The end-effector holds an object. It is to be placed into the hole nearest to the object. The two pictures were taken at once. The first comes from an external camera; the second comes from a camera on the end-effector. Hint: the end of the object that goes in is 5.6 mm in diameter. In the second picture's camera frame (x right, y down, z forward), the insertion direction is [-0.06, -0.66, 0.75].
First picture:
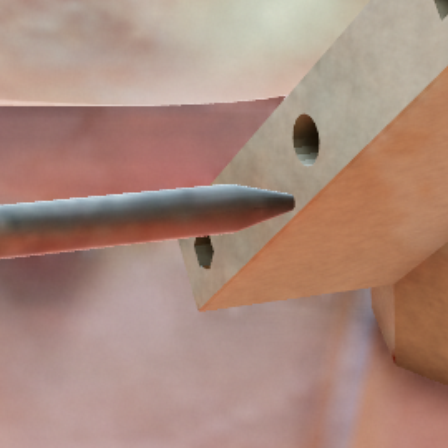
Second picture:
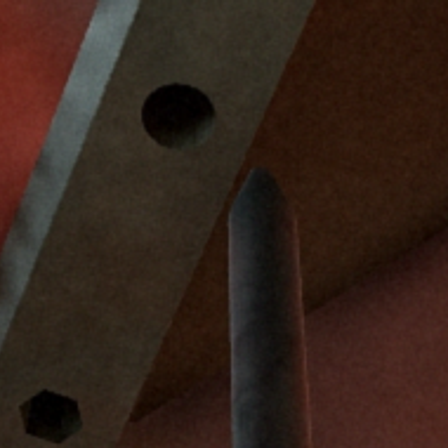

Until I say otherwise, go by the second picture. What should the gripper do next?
Swing the object's tail end 3° away from the camera, pivoting on its leading end. Shift the object 7.2 mm left and 2.5 mm toward the camera. Then guide it straight in.
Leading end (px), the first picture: (290, 202)
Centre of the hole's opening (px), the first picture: (305, 140)
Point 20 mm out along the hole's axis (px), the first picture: (152, 154)
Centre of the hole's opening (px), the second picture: (178, 116)
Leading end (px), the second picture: (260, 176)
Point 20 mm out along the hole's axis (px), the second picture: (167, 239)
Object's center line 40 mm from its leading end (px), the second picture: (263, 429)
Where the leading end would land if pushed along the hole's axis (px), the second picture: (261, 151)
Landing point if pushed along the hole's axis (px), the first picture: (323, 198)
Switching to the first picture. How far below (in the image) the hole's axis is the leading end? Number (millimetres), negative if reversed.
7.1
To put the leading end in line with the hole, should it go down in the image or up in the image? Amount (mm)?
Up, 7.1 mm
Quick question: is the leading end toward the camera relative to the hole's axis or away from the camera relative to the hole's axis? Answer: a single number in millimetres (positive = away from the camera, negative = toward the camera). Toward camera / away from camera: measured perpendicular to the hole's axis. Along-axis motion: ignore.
-2.8
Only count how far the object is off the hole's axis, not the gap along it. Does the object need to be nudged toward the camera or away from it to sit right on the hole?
Away from it
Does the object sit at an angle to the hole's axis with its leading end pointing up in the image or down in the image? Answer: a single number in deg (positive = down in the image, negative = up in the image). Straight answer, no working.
1
